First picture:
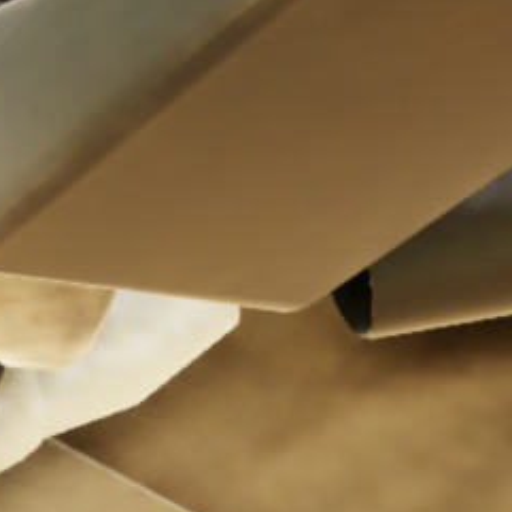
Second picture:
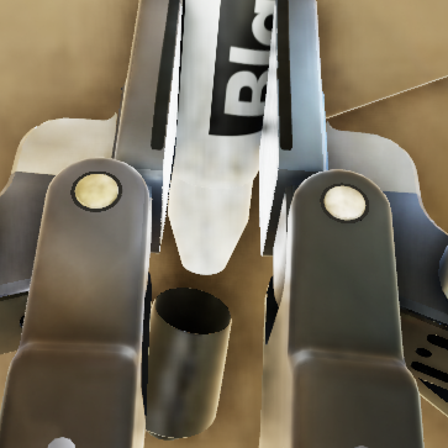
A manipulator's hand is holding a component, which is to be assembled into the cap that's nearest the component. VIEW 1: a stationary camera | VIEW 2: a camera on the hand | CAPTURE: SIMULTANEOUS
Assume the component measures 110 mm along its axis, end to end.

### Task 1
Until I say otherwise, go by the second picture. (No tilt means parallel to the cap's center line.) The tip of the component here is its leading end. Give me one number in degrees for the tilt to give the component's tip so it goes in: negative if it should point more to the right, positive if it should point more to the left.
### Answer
+7°
